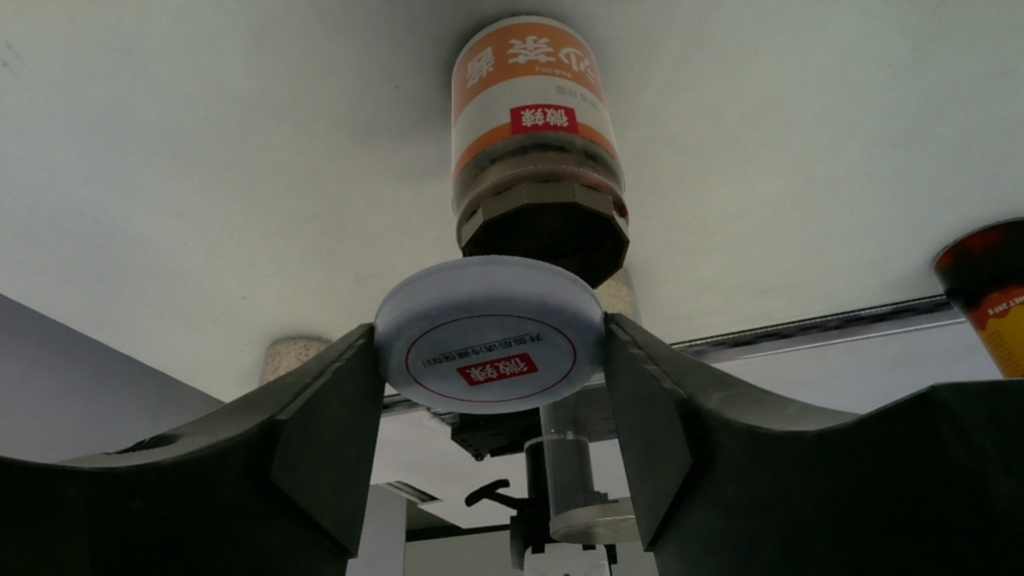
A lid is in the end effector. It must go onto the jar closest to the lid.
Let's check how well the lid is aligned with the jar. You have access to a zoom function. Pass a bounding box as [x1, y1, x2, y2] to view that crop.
[250, 0, 740, 490]
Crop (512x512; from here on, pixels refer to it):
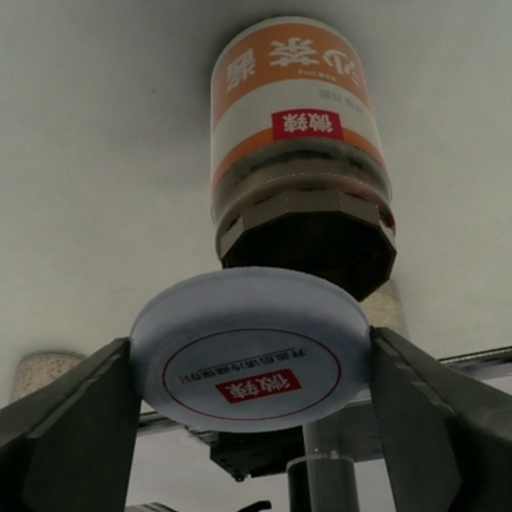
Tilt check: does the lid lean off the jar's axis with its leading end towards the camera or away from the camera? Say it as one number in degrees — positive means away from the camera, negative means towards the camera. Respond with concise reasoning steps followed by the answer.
Leading end at x=251, y=344
10 mm back along its center line: x=252, y=377
If it were straight, that would be at x=252, y=378
The difference has a component of 1.3 px towards the camera
At about 1.76 px/mm, that's 1.3 / 1.76 = 0.7 mm
Its back end leans asin(0.7 / 10) = 4° that way, so its leading end points away from the camera
Answer: +4
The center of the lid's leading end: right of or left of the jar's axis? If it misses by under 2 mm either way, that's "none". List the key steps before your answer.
Leading end at x=251, y=344, jar at x=308, y=270
Gap along the axis ≈ 32.9 mm
Pushed straight on, it lands at x=247, y=247
Its miss has a component of 58.8 px left
Scale that way ≈ 3.25 px/mm
Offset = 58.8 / 3.25 = 18.1 mm
Answer: left
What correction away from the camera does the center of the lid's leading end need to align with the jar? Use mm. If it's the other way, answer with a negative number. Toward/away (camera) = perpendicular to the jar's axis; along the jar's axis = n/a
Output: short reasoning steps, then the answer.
Leading end at x=251, y=344, jar at x=308, y=270
Gap along the axis ≈ 32.9 mm
Pushed straight on, it lands at x=247, y=247
Its miss has a component of 27.2 px towards the camera
Scale that way ≈ 2.0 px/mm
Offset = 27.2 / 2.0 = 13.6 mm
Answer: +13.6
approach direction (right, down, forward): [-0.06, -0.83, 0.56]
